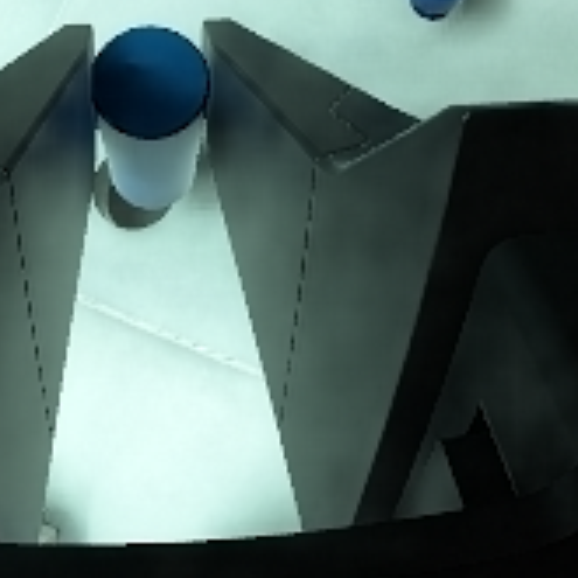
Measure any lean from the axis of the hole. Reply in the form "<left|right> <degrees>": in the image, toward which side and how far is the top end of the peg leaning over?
right 9
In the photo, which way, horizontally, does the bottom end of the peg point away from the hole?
Left
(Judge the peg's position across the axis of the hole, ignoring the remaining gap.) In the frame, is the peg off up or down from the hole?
up
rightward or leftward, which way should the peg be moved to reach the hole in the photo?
leftward
